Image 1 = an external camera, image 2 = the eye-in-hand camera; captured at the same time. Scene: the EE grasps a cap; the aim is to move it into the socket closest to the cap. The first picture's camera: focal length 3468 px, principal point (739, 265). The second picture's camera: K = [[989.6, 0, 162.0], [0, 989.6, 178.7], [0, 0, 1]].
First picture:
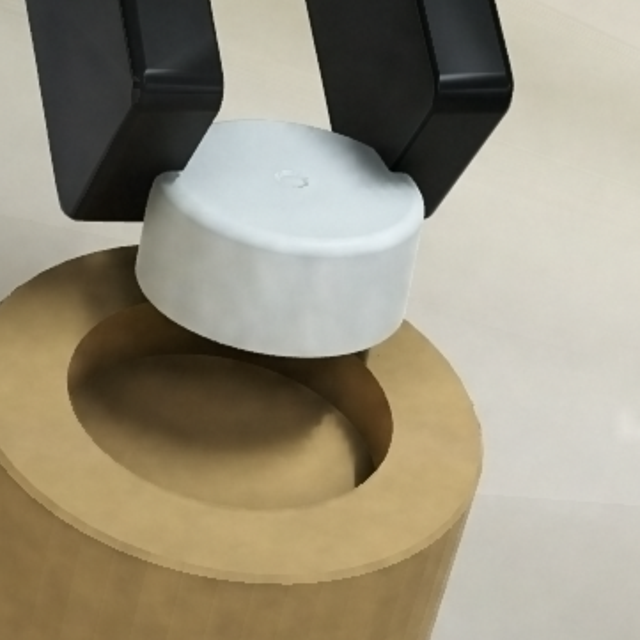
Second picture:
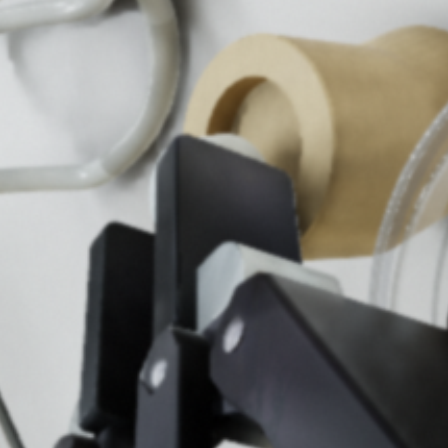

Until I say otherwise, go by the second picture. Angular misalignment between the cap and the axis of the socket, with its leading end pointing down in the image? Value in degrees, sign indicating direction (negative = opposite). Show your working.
Leading end at (230, 195)
10 mm back along its center line: (188, 203)
If it were straight, that would be at (185, 196)
The difference has a component of 7.2 px down in the image
At about 5.91 px/mm, that's 7.2 / 5.91 = 1.2 mm
Its rear end leans asin(1.2 / 10) = 7° that way, so its leading end points up in the image
=> -7
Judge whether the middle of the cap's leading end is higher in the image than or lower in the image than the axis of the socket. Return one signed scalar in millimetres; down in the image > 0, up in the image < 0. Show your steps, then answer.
Leading end at (230, 195), socket at (250, 148)
Gap along the axis ≈ 5.4 mm
Pushed straight in, it lands at (253, 195)
Its miss has a component of 47.0 px down in the image
Scale that way ≈ 5.59 px/mm
Offset = 47.0 / 5.59 = 8.4 mm
=> +8.4
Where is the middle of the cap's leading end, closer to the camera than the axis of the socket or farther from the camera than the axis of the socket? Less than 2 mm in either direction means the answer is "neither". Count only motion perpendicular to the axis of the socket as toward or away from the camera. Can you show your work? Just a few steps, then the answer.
The second picture: leading end at (230, 195), socket at (250, 148)
The first picture: leading end at (271, 287), socket at (231, 400)
Let g be the gap along the axis, d the offset away from the second picture's camera, and s the offset downward in the second picture
s ≈ 8.4 mm
In the second picture it looks 3.2 mm out along the axis: 0.75 g + 0.66 d - 0.02 s = 3.2
In the first picture it looks 0.8 mm across the axis (right is positive): 0.97 d + 0.23 s = 0.8
Solving: g = 5.5 mm, d = -1.2 mm
=> neither
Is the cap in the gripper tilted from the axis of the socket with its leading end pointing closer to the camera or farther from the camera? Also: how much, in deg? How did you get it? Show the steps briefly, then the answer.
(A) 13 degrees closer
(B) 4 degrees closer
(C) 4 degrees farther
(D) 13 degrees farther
If it were straight, the cap would be seen about 50° from end-on
It's seen about 46° from end-on
Its rear end leans 50 - 46 = 4° closer to the camera, so its leading end points farther from the camera
=> C
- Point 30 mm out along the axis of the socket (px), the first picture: (309, 93)
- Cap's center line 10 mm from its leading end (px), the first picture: (292, 178)
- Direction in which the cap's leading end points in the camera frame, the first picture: [-0.23, 0.87, 0.45]
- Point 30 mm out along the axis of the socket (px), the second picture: (110, 144)
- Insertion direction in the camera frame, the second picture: [0.81, 0.00, 0.59]
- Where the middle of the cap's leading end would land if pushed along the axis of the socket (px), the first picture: (257, 339)
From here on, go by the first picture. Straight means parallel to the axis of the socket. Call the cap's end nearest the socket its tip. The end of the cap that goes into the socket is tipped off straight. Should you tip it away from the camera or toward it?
away
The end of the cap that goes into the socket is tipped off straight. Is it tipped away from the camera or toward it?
toward
